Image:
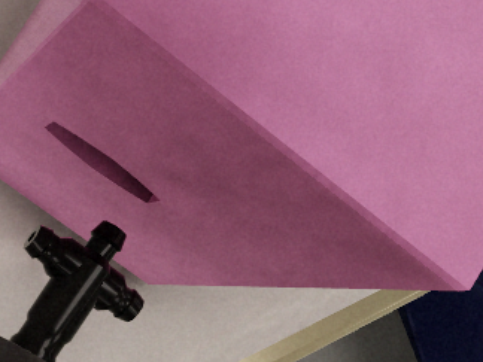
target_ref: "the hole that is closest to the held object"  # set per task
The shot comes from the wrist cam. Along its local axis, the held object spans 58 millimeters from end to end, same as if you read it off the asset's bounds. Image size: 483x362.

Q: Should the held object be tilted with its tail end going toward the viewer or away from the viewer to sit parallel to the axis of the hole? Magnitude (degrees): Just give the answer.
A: toward, 2 degrees

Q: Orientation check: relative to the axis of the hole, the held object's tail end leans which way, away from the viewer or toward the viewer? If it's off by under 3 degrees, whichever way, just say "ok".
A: ok

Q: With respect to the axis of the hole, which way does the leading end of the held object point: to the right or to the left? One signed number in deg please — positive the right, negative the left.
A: 1

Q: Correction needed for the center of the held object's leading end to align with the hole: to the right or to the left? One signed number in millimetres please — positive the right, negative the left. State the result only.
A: -7

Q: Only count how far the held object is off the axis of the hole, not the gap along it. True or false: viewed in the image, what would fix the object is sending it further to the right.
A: False

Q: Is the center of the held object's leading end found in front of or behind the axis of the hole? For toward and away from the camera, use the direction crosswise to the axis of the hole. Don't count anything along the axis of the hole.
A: in front

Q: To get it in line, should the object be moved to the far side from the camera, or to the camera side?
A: To the far side from the camera, 2 mm.
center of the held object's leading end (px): (114, 228)
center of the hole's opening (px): (102, 163)
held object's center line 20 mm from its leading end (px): (45, 332)
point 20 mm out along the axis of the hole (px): (37, 265)
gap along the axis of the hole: 9 mm
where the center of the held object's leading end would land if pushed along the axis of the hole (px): (142, 184)
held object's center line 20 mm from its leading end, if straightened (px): (47, 333)
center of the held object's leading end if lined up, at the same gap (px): (74, 207)
